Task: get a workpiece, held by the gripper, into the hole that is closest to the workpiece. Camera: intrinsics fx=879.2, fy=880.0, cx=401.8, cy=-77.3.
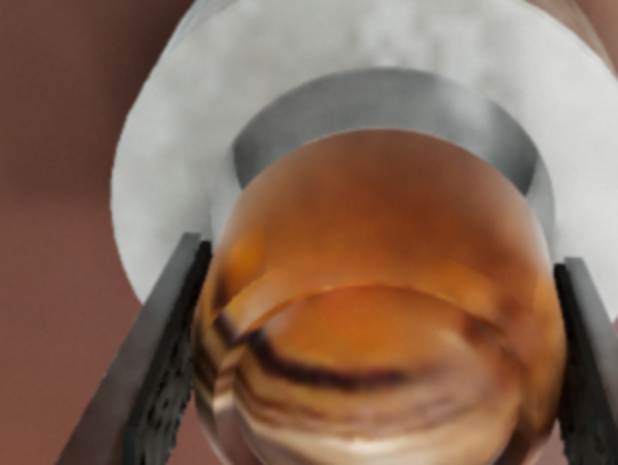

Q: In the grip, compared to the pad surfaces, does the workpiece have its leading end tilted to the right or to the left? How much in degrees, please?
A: 0 degrees
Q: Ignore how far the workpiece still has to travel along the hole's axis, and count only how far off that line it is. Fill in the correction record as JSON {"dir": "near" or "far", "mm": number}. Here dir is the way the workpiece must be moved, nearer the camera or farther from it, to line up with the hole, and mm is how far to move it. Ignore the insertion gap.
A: {"dir": "near", "mm": 6.3}
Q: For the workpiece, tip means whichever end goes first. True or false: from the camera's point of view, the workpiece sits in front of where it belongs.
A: False
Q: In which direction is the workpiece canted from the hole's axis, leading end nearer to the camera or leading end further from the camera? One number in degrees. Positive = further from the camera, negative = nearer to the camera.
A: -1
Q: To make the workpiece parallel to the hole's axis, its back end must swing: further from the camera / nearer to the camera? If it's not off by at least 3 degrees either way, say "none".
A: none
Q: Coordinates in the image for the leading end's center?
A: (383, 257)
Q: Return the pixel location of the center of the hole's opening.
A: (383, 221)
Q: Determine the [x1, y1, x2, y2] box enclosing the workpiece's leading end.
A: [231, 124, 535, 376]
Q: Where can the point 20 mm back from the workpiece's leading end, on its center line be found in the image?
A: (379, 329)
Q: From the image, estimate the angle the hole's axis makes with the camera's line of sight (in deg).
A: 37 degrees
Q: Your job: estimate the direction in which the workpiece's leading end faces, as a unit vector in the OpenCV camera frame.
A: [0.01, -0.32, 0.95]
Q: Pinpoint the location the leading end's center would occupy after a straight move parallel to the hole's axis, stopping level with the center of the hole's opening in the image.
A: (383, 246)
